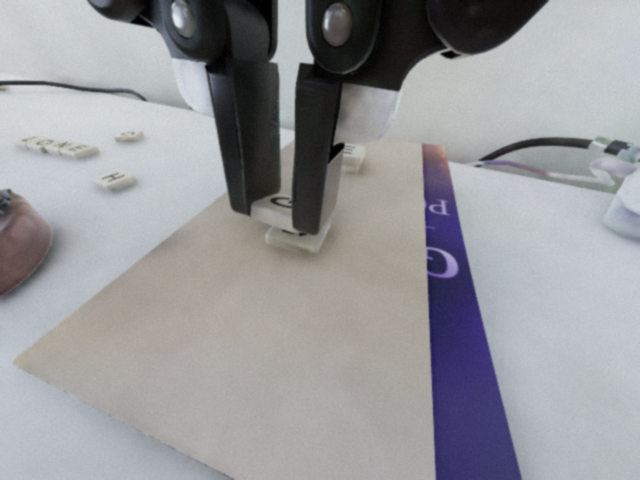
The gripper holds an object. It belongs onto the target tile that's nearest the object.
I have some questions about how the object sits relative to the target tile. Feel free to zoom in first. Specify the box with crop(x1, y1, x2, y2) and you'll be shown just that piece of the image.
crop(190, 160, 350, 320)
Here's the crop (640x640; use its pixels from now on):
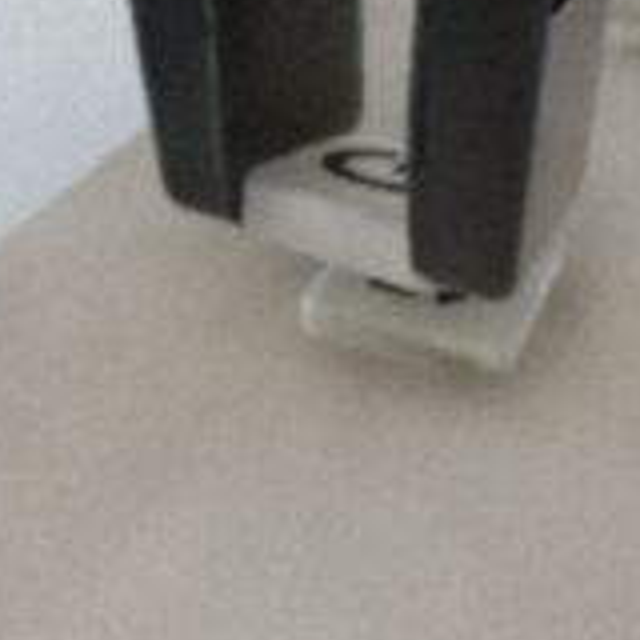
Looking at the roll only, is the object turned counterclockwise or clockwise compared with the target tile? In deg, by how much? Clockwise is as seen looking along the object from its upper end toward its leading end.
8° clockwise
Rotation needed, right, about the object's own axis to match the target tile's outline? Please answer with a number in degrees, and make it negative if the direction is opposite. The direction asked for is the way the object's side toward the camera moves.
8
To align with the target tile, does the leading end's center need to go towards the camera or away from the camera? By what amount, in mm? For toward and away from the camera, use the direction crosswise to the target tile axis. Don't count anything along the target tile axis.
2.7 mm away
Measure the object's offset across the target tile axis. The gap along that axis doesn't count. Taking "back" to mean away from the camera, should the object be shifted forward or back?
back
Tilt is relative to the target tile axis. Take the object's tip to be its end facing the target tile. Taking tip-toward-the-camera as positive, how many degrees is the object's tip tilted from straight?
16 degrees
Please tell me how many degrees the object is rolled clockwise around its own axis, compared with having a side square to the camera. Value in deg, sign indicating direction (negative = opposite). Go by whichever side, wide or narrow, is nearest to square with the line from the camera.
31
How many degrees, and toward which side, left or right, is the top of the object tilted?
9 degrees, right
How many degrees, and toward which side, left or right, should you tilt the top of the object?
9 degrees, left
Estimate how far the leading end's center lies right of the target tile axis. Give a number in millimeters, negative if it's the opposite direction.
-4.6
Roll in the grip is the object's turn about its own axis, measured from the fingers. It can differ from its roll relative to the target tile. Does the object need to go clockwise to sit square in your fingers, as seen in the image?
No
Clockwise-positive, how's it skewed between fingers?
+8°
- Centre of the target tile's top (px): [438, 261]
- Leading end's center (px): [383, 229]
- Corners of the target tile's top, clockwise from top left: [386, 184], [569, 226], [502, 357], [291, 301]
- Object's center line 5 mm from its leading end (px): [390, 172]
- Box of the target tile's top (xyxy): [291, 184, 569, 357]
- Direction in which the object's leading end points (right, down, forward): [-0.17, 0.90, 0.41]
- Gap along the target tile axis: 5.9 mm
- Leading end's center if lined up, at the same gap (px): [436, 209]
